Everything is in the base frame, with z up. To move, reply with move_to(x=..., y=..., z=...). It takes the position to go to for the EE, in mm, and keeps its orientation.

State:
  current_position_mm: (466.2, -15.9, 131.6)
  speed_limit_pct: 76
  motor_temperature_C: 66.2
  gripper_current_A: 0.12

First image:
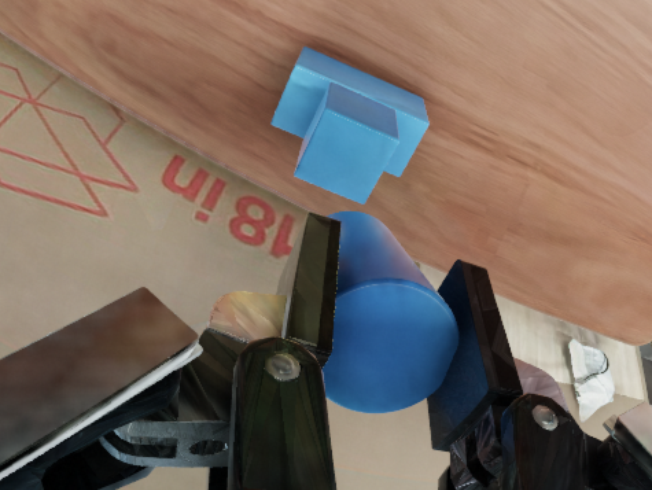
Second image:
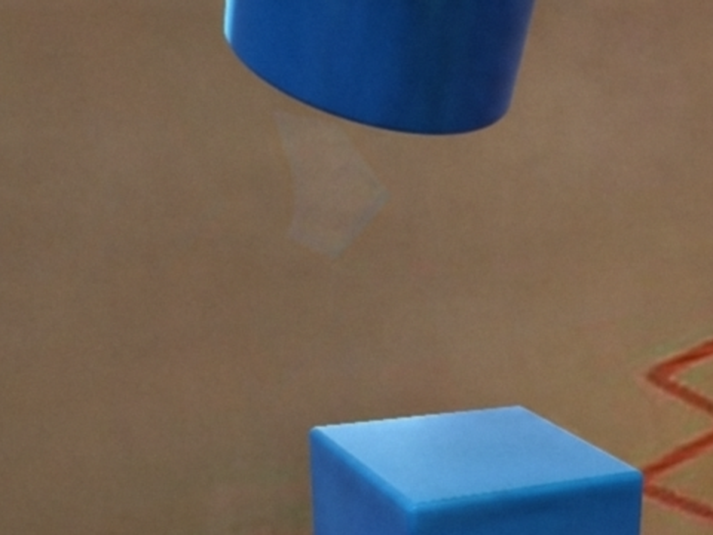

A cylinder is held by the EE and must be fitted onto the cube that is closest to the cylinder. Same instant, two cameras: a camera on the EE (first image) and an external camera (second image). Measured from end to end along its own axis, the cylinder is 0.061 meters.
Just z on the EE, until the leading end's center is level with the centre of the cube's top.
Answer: move_to(x=466.2, y=-15.9, z=91.0)
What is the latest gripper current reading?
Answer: 0.12 A
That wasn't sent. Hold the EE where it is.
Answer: move_to(x=466.2, y=-15.9, z=131.6)
